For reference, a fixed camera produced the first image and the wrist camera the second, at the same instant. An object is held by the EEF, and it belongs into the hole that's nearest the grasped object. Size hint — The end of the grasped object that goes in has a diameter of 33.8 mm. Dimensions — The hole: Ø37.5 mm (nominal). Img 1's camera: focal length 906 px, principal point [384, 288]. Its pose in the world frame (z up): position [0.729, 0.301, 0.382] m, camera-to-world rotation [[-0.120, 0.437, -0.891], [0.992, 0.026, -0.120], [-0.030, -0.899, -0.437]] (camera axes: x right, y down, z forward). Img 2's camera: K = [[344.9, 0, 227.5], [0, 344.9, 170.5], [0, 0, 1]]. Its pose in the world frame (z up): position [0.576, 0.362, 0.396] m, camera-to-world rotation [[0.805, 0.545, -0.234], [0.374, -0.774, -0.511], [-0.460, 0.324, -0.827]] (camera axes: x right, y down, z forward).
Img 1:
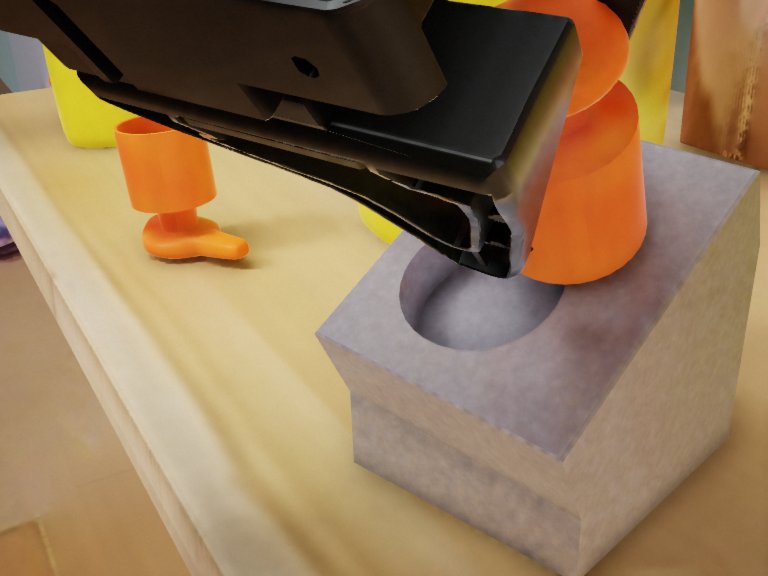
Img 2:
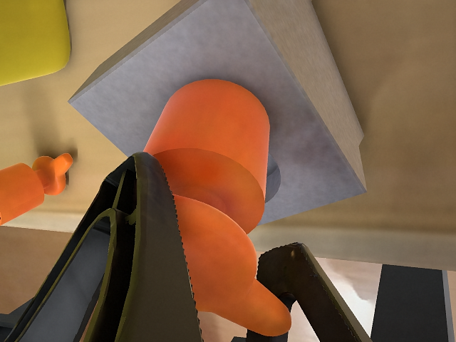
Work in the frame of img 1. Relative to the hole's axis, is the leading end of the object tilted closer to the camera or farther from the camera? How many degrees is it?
farther, 3.4°
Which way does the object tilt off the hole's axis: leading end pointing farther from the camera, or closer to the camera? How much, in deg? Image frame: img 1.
farther, 3.4°
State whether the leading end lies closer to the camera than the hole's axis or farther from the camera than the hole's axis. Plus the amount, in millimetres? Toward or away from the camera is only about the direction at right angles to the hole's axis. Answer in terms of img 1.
farther, 7 mm
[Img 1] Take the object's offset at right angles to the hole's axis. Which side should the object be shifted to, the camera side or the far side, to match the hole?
The camera side, 7 mm.
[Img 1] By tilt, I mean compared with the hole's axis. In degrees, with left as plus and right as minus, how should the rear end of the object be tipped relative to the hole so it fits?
+4.3°
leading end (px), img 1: [568, 223]
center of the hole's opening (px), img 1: [480, 280]
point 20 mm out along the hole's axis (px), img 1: [459, 220]
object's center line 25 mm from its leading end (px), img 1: [560, 142]
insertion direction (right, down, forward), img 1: [0.30, 0.61, 0.73]
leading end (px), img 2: [215, 129]
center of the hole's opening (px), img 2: [227, 177]
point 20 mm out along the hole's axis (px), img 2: [218, 221]
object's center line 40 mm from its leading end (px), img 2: [195, 231]
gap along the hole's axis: 2 mm
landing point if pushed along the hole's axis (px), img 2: [216, 124]
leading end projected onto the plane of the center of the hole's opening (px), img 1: [570, 231]
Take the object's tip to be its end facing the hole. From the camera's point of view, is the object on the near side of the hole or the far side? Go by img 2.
The near side.
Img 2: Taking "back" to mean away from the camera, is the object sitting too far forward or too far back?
too far forward
